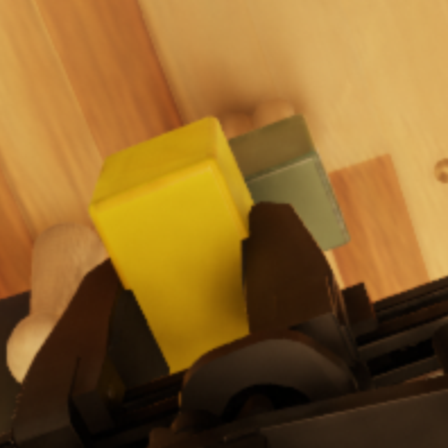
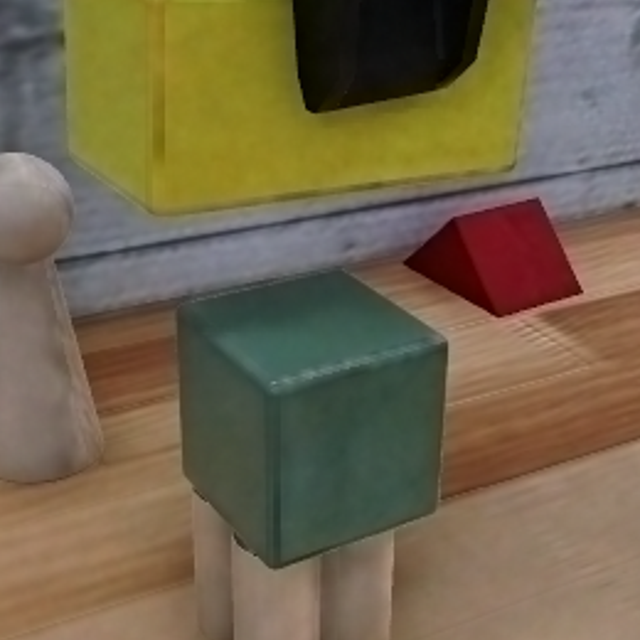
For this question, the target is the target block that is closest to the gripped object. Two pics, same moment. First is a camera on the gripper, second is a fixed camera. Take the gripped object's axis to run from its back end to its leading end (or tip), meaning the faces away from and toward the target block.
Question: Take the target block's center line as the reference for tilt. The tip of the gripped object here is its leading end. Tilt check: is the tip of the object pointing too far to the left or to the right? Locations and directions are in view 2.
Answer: left
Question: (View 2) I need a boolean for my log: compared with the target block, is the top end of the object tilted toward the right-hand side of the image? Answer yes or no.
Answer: yes
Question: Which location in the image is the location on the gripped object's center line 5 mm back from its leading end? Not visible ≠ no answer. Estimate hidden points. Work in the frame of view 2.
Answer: (301,135)
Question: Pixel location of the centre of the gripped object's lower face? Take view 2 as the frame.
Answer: (300,168)
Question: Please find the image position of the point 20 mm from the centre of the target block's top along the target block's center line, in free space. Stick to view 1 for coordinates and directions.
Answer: (292,259)
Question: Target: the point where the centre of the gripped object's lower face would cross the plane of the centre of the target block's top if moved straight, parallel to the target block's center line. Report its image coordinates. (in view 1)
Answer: (206,213)
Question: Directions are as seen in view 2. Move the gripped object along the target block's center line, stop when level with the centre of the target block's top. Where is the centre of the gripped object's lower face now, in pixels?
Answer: (299,262)
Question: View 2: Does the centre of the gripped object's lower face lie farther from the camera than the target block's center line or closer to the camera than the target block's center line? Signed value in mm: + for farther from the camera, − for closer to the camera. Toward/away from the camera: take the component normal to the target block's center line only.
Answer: 19.9
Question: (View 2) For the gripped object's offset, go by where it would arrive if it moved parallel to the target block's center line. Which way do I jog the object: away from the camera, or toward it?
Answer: toward
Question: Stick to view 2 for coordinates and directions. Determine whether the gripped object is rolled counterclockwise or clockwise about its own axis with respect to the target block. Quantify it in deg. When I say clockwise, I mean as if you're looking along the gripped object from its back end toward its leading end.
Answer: counterclockwise, 1°
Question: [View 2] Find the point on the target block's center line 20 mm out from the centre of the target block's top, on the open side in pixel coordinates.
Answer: (310,180)
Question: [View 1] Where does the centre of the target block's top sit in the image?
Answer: (283,218)
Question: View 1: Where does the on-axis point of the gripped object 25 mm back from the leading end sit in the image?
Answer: (206,299)
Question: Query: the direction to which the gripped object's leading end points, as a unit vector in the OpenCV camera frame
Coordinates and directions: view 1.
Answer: [0.00, -0.21, 0.98]
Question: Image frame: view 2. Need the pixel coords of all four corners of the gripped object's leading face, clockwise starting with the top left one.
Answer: (65,161), (410,127), (519,174), (152,223)
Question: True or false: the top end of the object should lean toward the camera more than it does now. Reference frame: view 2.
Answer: True
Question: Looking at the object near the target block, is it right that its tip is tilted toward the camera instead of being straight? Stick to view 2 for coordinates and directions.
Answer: Yes
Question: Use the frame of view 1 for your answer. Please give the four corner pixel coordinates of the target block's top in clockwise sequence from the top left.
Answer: (210,190), (318,151), (353,245), (249,282)
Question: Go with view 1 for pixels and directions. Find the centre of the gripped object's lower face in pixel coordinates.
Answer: (207,243)
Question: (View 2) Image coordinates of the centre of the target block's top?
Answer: (309,318)
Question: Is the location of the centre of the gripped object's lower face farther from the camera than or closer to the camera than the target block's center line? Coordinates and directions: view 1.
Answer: closer
